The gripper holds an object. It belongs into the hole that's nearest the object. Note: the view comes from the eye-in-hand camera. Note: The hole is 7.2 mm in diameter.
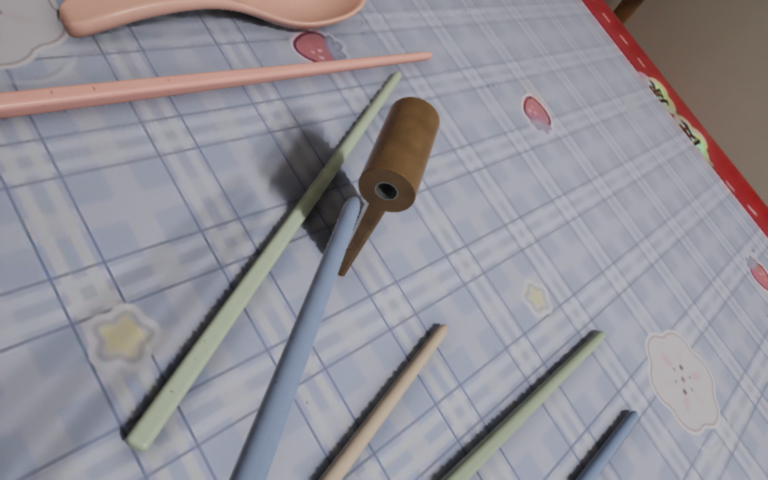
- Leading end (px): (355, 198)
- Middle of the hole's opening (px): (386, 191)
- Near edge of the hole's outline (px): (389, 184)
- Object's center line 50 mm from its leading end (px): (313, 309)
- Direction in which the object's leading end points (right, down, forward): [0.16, -0.60, 0.78]
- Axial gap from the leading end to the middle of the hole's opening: 8.3 mm
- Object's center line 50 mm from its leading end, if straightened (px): (297, 331)
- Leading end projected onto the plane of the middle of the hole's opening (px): (363, 181)
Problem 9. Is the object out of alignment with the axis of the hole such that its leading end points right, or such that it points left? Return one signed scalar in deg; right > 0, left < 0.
-2
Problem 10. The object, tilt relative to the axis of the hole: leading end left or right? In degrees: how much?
Left, 2°
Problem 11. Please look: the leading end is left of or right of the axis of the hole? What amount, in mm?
Left, 8.4 mm
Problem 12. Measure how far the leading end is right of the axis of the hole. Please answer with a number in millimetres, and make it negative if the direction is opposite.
-8.4
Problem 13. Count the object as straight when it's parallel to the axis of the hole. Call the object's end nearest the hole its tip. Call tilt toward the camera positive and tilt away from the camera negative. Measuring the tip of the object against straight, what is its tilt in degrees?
-14°
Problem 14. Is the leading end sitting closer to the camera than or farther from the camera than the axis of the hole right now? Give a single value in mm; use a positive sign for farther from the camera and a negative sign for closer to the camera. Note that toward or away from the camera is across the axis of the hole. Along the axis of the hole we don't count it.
-0.3
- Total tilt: 14°
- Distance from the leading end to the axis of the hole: 8.4 mm
